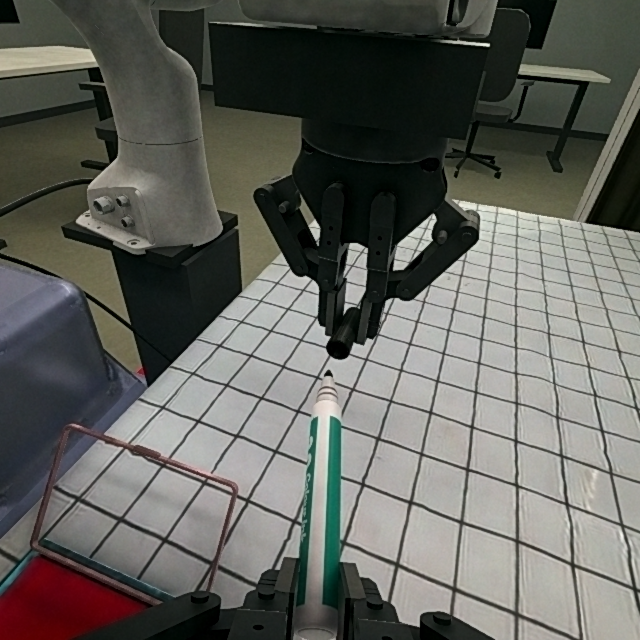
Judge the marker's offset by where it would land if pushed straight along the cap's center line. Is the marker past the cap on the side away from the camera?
No
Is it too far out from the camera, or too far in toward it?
Too far in toward the camera, 2.3 mm.
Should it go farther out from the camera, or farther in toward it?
Farther out from the camera, 2.3 mm.
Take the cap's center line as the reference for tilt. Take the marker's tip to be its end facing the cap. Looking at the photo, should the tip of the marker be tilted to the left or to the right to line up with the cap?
To the right.
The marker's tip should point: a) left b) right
b
